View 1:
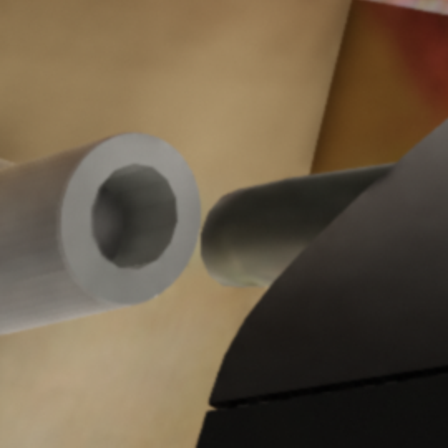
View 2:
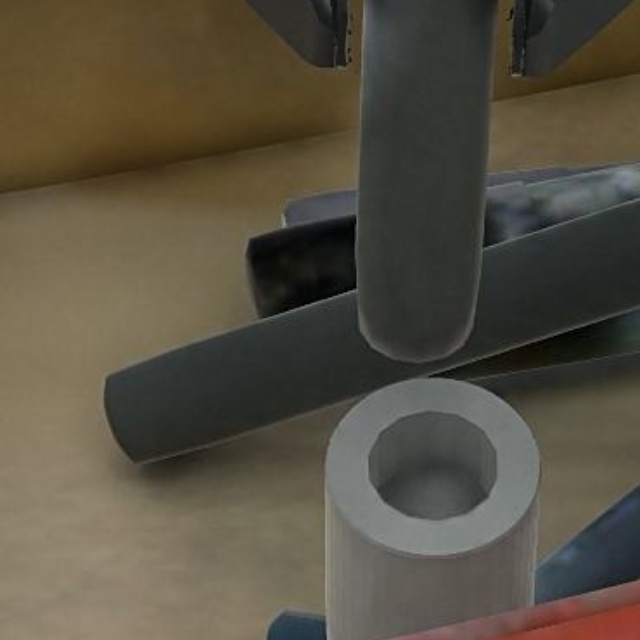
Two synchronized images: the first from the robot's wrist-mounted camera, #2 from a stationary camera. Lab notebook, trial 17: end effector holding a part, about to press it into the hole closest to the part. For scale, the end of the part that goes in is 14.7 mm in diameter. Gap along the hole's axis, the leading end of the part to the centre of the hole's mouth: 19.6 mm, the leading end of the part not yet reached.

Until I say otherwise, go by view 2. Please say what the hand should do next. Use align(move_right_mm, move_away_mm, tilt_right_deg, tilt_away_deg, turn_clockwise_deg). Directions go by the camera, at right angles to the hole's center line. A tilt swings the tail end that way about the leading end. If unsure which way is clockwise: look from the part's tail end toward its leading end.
align(2.6, -6.3, -1, -6, 0)
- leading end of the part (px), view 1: x=231, y=238
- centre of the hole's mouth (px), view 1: x=136, y=215
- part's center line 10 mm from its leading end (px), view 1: x=281, y=232
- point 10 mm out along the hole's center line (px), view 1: x=184, y=202
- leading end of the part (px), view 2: x=414, y=328
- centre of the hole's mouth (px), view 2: x=433, y=465
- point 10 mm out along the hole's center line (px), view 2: x=434, y=418
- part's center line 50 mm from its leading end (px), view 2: x=429, y=25
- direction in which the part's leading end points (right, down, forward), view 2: [-0.08, 0.64, 0.76]
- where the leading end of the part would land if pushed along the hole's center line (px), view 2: x=412, y=421
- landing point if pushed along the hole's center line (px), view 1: x=132, y=261
